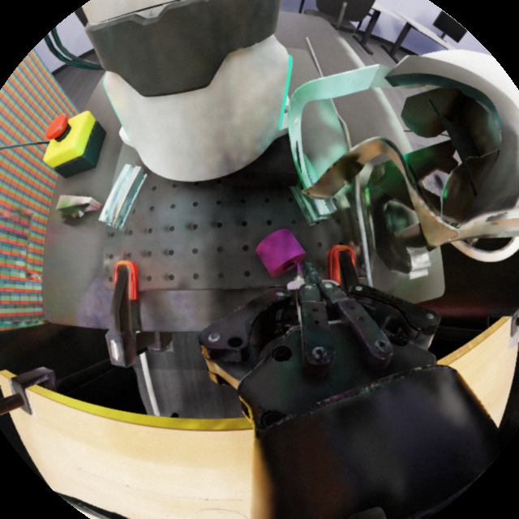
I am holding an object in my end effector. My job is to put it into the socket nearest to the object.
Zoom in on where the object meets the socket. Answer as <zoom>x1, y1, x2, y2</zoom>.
<zoom>250, 230, 350, 330</zoom>
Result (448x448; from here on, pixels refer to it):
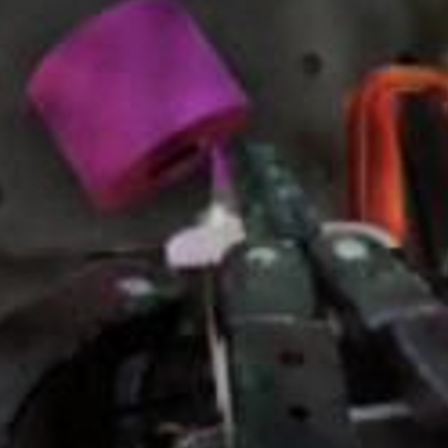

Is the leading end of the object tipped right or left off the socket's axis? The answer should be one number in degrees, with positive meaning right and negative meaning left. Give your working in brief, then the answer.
Leading end at (207, 207)
10 mm back along its center line: (235, 252)
If it were straight, that would be at (235, 252)
The difference has a component of 0.4 px left
At about 5.37 px/mm, that's 0.4 / 5.37 = 0.1 mm
Its back end leans asin(0.1 / 10) = 1° that way, so its leading end points right
Final answer: 1

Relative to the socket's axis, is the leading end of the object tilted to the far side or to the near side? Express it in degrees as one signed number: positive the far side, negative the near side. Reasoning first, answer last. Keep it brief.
If it were straight, the object would be seen about 81° from end-on
It's seen about 80° from end-on
Its back end leans 81 - 80 = 1° to the near side, so its leading end points to the far side
Final answer: 1
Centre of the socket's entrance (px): (176, 158)
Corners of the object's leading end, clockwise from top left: (187, 216), (231, 190), (226, 199), (183, 224)
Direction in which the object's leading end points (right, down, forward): [-0.49, -0.81, 0.32]

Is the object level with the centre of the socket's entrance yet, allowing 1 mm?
No
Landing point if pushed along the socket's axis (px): (174, 156)
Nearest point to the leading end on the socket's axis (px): (208, 209)
